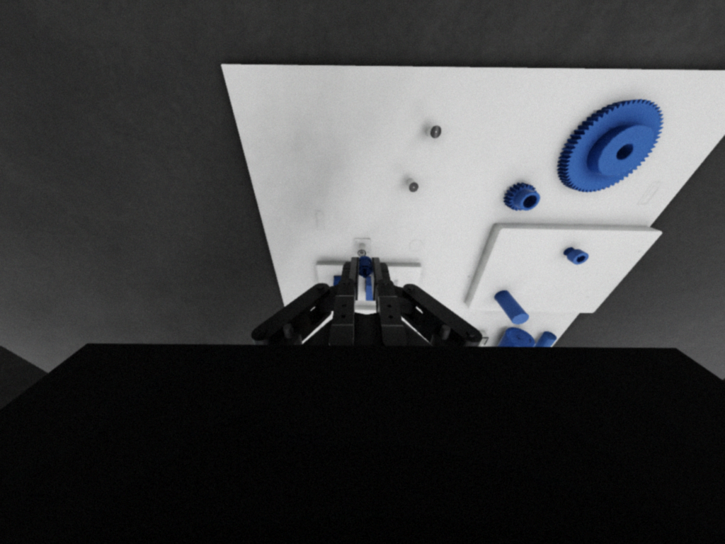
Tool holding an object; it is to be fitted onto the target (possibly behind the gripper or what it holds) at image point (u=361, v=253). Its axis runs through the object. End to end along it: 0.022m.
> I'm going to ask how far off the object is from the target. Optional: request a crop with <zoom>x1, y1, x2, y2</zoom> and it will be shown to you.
<zoom>310, 200, 410, 300</zoom>
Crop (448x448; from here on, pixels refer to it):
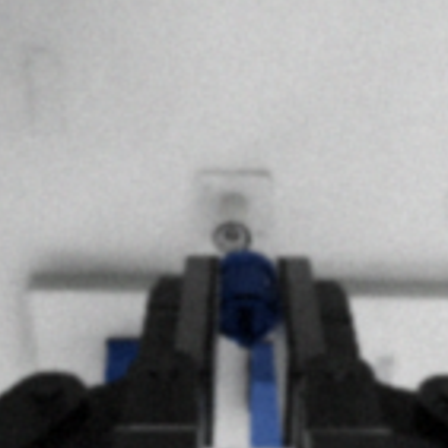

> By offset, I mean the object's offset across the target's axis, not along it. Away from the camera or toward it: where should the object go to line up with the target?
Toward it

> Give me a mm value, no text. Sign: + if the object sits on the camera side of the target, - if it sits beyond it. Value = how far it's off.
-3

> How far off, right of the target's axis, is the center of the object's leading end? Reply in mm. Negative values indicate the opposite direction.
3

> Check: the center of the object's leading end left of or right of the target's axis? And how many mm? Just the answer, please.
right, 3 mm

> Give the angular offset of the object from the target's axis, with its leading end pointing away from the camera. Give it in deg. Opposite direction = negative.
-5.6
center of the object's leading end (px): [244, 275]
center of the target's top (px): [232, 239]
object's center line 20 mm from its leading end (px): [245, 335]
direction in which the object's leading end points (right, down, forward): [0.00, -0.64, 0.77]
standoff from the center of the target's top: 11 mm
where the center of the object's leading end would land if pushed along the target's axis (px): [245, 249]
